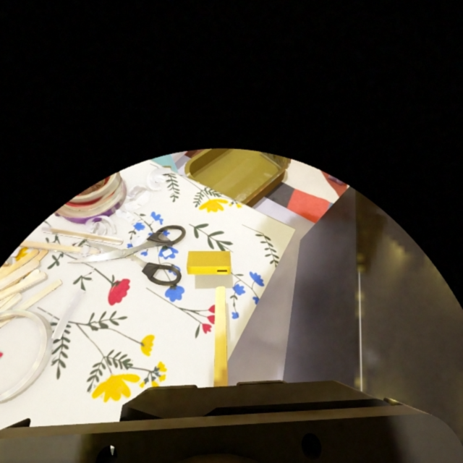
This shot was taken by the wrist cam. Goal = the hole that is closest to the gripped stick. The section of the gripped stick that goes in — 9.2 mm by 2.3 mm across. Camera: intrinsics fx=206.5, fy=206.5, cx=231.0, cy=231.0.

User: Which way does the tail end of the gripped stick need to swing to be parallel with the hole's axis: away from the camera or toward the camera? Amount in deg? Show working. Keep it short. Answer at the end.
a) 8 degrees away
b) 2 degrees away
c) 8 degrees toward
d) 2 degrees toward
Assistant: Leading end at (220,287)
50 mm back along its center line: (220,337)
If it were straight, that would be at (221,341)
The difference has a component of 3.3 px toward the camera
At about 0.5 px/mm, that's 3.3 / 0.5 = 6.6 mm
Its tail end leans asin(6.6 / 50) = 8° that way, so its leading end points away from the camera
Answer: a
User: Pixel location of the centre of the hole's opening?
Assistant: (222,270)
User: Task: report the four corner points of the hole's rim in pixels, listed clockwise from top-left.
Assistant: (217,269), (227,269), (227,271), (217,272)
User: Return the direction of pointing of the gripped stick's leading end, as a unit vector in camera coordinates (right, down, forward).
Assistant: [-0.05, -0.56, 0.83]
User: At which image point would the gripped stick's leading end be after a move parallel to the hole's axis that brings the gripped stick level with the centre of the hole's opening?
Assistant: (220,272)
